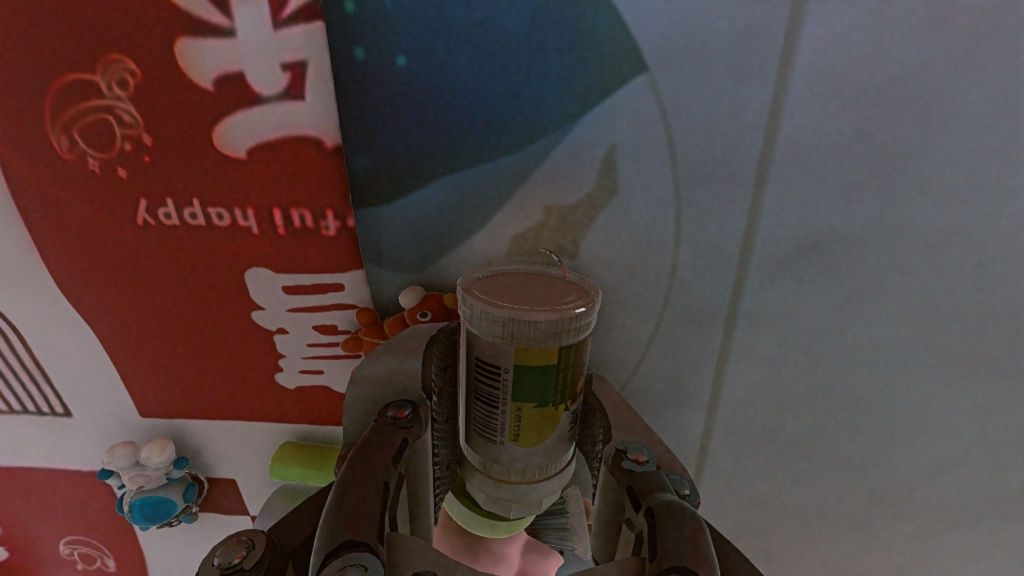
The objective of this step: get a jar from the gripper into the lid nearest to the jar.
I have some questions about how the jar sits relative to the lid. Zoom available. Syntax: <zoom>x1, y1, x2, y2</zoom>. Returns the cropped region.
<zoom>280, 146, 710, 576</zoom>
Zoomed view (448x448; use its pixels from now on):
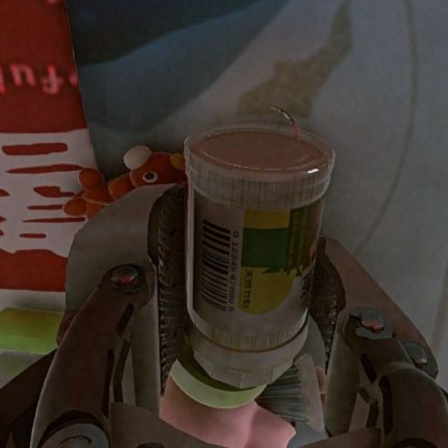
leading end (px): [243, 338]
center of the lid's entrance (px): [225, 333]
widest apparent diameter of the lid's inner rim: 105 px
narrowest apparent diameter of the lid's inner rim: 84 px
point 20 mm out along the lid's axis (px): [240, 294]
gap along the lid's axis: 6.6 mm
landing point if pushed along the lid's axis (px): [238, 351]

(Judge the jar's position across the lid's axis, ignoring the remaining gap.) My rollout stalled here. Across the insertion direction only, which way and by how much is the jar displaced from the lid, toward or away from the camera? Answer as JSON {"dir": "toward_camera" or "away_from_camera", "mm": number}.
{"dir": "toward_camera", "mm": 4.3}

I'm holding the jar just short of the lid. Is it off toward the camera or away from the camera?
It's off toward the camera.

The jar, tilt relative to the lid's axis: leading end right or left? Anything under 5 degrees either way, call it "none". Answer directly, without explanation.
right

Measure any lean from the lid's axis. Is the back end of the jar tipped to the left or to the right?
left
